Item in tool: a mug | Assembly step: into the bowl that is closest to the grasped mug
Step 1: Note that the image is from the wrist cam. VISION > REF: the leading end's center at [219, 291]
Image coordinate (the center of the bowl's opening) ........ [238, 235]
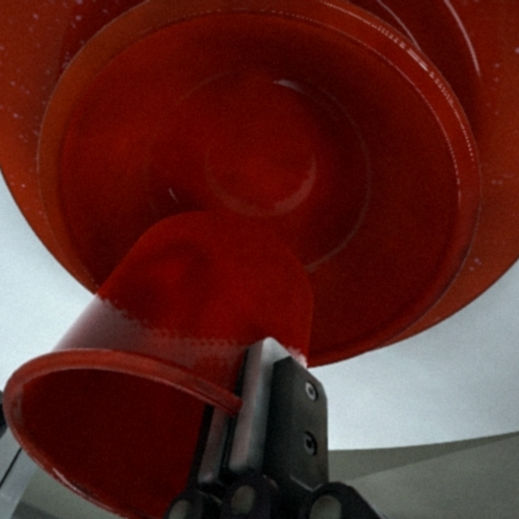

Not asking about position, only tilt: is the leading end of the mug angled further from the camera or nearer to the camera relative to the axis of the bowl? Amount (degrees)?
1.4 degrees further
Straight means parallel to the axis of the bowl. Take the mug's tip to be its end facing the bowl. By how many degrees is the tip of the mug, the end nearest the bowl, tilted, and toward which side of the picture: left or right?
4.0° to the right
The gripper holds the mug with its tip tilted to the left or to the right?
The tip is tilted to the right.
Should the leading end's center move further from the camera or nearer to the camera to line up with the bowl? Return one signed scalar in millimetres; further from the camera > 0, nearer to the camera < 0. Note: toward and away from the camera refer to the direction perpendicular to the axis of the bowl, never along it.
-27.0
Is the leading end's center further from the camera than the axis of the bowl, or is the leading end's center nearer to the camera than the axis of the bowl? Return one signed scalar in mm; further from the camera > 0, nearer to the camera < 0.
27.0
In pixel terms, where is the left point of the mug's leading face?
[133, 261]
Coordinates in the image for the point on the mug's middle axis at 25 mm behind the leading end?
[202, 332]
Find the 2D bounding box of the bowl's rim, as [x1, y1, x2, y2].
[53, 15, 453, 360]
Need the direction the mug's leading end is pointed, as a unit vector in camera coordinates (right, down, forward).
[0.25, -0.62, 0.74]
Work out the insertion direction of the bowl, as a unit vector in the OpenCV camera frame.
[0.19, -0.66, 0.73]
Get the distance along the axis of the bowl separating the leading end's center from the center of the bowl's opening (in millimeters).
5.1
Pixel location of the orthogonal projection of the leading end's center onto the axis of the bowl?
[236, 243]
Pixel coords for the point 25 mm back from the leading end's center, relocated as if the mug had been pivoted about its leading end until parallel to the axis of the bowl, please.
[206, 334]
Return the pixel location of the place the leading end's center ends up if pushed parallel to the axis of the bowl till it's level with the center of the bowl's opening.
[221, 283]
